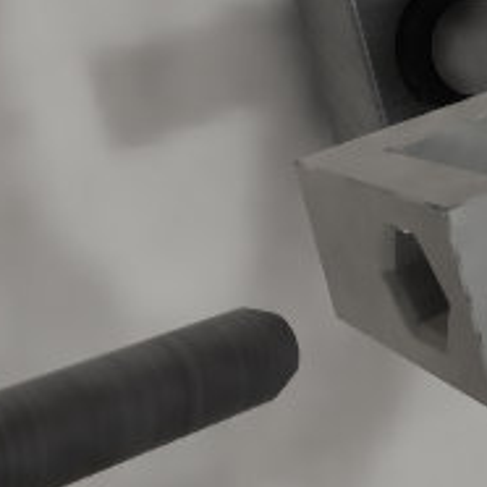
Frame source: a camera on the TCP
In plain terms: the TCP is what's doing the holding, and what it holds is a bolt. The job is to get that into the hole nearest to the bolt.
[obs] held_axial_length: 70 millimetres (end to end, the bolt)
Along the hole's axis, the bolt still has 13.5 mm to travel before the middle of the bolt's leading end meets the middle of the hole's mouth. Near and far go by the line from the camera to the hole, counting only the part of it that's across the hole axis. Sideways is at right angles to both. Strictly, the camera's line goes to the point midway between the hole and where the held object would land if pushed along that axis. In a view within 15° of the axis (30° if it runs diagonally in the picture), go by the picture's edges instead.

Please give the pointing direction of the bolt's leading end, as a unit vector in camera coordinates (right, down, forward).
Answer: [0.79, -0.10, 0.61]

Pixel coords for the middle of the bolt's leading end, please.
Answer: (278, 344)

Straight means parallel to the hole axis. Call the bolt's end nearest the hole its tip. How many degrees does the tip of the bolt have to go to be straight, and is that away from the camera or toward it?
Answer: 22°, toward the camera

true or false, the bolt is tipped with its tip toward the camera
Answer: false

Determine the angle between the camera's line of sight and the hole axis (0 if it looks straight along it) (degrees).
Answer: 68

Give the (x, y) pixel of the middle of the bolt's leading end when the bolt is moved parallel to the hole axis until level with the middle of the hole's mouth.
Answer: (414, 289)

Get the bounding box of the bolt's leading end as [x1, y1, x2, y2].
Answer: [252, 305, 306, 384]

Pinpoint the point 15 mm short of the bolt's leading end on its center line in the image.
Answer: (135, 398)

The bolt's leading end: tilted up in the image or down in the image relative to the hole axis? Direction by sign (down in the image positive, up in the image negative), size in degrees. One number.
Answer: 1

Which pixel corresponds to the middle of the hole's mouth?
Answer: (412, 285)

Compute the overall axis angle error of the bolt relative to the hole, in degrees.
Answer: 23

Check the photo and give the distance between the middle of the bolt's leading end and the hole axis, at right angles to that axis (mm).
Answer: 0.4
